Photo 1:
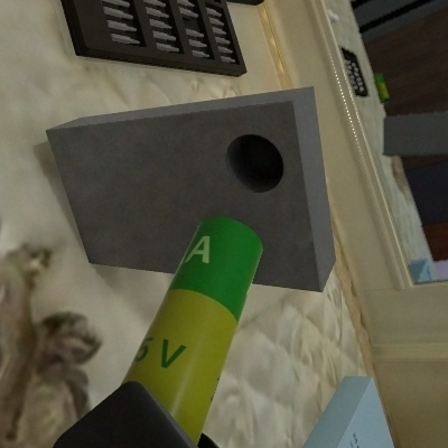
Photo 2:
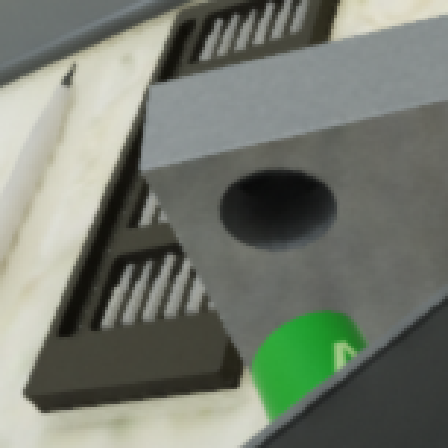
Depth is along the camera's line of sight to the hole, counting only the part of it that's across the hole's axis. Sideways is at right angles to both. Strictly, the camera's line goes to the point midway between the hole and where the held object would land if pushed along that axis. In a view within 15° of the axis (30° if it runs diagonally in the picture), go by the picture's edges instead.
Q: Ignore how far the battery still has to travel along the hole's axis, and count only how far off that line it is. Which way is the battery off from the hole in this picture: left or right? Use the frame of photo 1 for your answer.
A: right

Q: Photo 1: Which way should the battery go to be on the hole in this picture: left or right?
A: left

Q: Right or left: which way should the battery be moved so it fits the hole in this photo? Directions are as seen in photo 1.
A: left

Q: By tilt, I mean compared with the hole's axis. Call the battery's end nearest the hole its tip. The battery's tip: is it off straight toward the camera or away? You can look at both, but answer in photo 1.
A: Toward, by 12°.

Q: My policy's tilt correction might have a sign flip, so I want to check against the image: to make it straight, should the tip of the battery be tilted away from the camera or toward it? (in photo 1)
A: The tip should be tilted away from the camera.

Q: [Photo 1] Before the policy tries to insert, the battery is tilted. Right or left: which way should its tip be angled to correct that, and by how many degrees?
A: Right, 16 degrees

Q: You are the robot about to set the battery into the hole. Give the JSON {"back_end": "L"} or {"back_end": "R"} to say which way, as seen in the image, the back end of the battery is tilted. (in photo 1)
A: {"back_end": "R"}

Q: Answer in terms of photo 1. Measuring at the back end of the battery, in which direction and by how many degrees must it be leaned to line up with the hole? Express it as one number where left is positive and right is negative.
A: +16°
